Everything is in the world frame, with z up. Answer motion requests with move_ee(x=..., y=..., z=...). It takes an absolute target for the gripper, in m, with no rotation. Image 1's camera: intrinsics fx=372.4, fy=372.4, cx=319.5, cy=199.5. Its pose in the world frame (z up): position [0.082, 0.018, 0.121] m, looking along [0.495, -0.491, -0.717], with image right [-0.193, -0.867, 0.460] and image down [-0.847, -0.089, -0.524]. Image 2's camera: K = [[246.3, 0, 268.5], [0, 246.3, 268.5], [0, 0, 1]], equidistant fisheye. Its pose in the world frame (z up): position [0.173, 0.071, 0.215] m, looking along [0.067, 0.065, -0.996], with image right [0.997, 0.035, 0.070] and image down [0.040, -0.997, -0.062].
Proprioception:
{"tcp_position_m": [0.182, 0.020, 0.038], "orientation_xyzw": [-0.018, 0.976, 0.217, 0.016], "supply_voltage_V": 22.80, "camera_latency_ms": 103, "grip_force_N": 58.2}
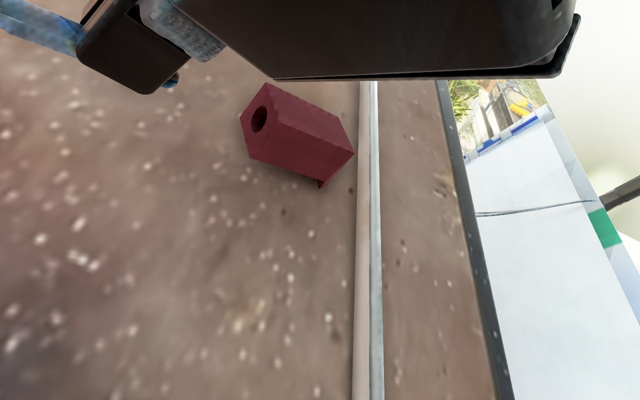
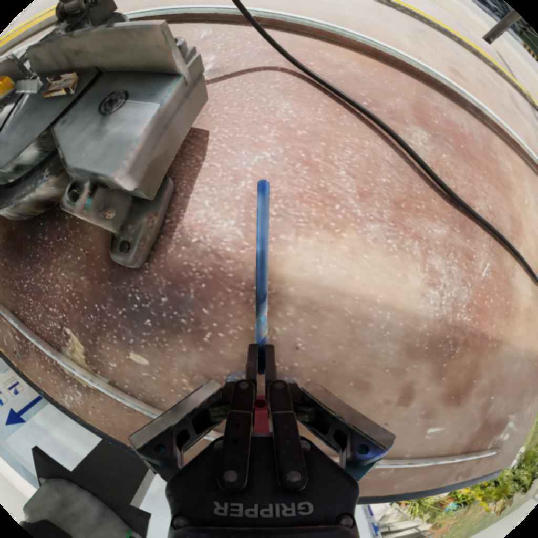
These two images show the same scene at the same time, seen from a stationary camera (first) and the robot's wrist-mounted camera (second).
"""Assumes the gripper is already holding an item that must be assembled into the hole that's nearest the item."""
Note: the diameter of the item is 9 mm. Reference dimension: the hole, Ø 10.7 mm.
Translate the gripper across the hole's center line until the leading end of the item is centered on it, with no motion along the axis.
move_ee(x=0.181, y=0.020, z=0.036)
